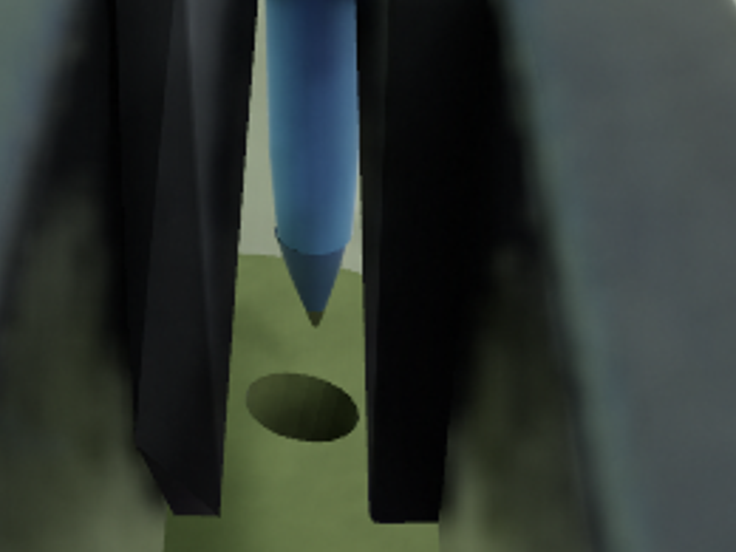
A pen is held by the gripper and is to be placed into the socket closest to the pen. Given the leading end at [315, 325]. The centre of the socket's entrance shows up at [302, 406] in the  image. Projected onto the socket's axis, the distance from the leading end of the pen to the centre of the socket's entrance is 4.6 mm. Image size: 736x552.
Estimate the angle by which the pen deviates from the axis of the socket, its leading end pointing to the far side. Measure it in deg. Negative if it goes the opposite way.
6
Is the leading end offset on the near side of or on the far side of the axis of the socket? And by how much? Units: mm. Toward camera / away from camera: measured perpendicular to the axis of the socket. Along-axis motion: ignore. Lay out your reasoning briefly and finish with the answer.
Leading end at [315, 325], socket at [302, 406]
Gap along the axis ≈ 4.6 mm
Pushed straight in, it lands at [304, 370]
Its miss has a component of 35.2 px to the far side
Scale that way ≈ 7.19 px/mm
Offset = 35.2 / 7.19 = 4.9 mm
So: far side, 4.9 mm
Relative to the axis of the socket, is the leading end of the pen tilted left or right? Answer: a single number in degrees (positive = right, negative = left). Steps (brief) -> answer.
Leading end at [315, 325]
20 mm back along its center line: [309, 107]
If it were straight, that would be at [369, 102]
The difference has a component of 55.7 px left
At about 13.71 px/mm, that's 55.7 / 13.71 = 4.1 mm
Its tail end leans asin(4.1 / 20) = 12° that way, so its leading end points right
So: 12
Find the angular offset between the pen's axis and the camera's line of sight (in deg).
52°
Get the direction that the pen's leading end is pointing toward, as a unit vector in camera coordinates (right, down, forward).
[0.01, 0.88, 0.47]
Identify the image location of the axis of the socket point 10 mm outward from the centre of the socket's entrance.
[327, 302]
